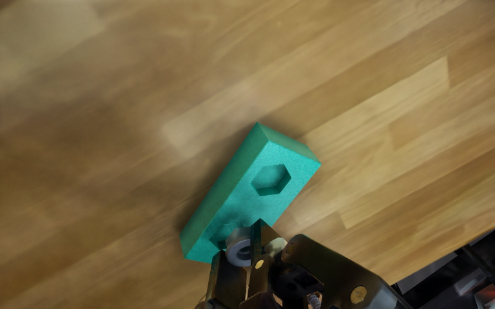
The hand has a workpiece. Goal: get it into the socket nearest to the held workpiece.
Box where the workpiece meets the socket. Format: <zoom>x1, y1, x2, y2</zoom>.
<zoom>180, 180, 280, 280</zoom>
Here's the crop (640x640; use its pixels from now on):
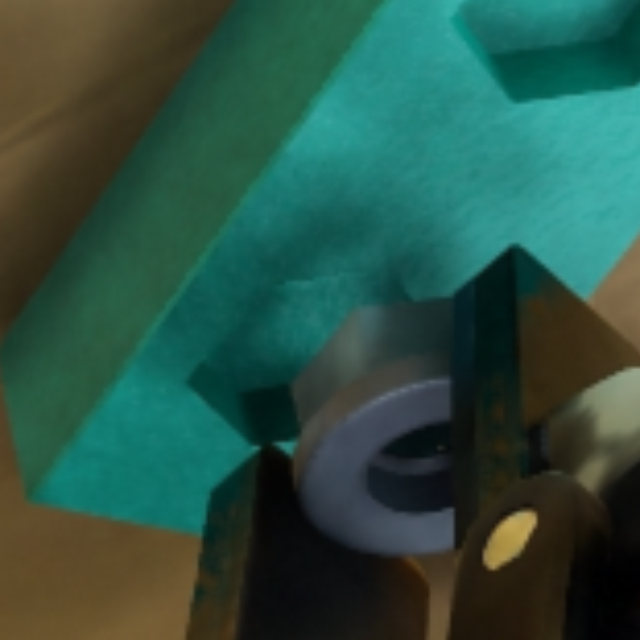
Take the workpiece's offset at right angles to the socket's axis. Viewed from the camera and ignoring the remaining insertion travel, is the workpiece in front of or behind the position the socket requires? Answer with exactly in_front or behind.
in_front
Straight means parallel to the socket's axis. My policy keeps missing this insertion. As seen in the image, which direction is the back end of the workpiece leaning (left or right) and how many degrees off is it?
Left, 4 degrees
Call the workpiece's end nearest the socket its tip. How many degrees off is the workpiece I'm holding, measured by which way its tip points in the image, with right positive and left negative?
4°
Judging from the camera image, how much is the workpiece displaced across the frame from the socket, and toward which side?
7.3 mm toward the right
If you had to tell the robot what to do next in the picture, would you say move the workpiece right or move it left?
I'd say move it left.
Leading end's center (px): x=403, y=368
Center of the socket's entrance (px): x=316, y=359
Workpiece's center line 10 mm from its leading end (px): x=428, y=454
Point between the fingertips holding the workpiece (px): x=439, y=428
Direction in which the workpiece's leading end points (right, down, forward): [-0.22, -0.58, 0.79]
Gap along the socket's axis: 7.8 mm
